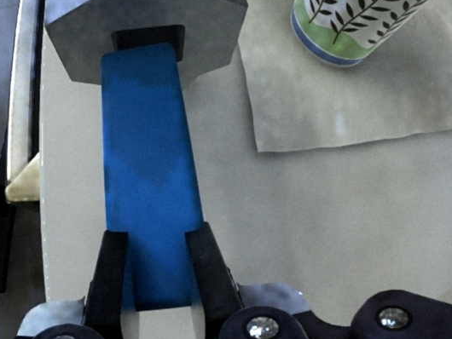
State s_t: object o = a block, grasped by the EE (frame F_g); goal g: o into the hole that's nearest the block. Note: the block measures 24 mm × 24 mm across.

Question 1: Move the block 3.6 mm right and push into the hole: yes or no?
No. Tilt the block's rear end 10 degrees farther from the camera, pivoting on its leading end. Twist it 5 degrees clockwise, as seen from its rear end. Then make that move, and push it straight in.
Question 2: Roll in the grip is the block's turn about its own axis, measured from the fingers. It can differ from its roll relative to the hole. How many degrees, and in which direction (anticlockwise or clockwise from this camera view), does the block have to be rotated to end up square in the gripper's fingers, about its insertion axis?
5°, clockwise
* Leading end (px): [141, 67]
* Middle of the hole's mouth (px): [149, 47]
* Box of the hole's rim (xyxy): [109, 23, 185, 68]
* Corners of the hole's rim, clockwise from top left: [109, 31], [185, 23], [182, 61], [118, 68]
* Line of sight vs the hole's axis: 57 degrees
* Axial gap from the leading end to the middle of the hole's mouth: 8.1 mm
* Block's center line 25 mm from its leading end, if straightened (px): [148, 136]
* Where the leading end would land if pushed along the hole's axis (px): [139, 48]
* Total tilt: 10 degrees
